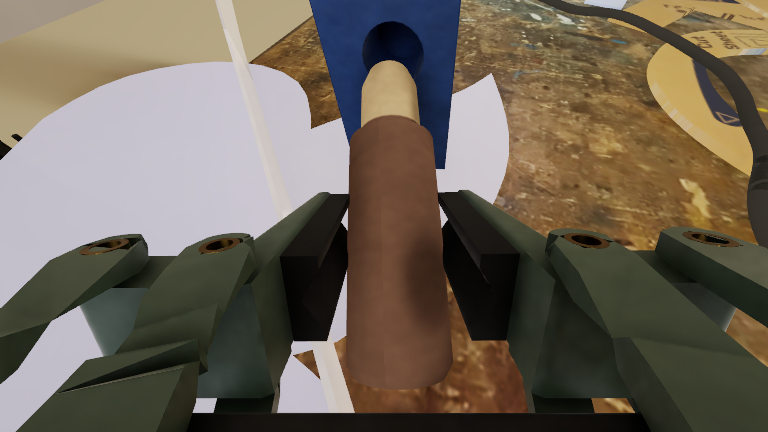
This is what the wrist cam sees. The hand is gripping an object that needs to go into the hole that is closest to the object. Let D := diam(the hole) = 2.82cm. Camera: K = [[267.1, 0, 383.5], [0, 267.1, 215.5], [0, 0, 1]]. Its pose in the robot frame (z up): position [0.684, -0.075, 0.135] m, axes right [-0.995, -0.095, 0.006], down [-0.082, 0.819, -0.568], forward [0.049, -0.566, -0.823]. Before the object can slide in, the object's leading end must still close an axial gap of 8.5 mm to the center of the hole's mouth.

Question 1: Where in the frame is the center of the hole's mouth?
(392, 57)

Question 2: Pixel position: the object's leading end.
(388, 75)

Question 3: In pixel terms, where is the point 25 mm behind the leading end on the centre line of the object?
(390, 123)

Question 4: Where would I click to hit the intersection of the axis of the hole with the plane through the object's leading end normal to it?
(389, 67)

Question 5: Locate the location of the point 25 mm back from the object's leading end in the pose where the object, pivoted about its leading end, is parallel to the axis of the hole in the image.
(376, 107)

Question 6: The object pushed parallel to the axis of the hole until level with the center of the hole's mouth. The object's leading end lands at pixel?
(391, 65)

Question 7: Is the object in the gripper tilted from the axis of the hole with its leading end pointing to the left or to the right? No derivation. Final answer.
left

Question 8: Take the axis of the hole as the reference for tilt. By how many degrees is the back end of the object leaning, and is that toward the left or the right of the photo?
18°, toward the right.

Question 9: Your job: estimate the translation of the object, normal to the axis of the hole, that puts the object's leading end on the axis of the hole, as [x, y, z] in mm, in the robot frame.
[-0.2, 0.0, 3.6]

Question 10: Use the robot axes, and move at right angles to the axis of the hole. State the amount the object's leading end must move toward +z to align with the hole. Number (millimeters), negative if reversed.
3.6

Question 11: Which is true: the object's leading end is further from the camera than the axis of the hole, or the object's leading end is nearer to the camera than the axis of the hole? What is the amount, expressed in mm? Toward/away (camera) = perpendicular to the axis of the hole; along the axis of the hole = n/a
3.4 mm further

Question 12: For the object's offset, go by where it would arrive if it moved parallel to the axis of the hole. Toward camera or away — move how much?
3.4 mm toward the camera.

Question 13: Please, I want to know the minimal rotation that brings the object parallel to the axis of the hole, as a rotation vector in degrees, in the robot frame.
[19, -2, -13]

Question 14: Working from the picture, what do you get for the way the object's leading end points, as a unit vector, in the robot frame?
[0.12, -0.94, 0.32]

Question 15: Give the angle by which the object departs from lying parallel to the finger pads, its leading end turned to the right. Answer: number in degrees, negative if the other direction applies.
-1

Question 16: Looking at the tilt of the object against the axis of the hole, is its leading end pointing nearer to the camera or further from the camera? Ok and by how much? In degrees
14 degrees nearer

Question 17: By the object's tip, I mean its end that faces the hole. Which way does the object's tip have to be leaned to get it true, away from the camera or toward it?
Away
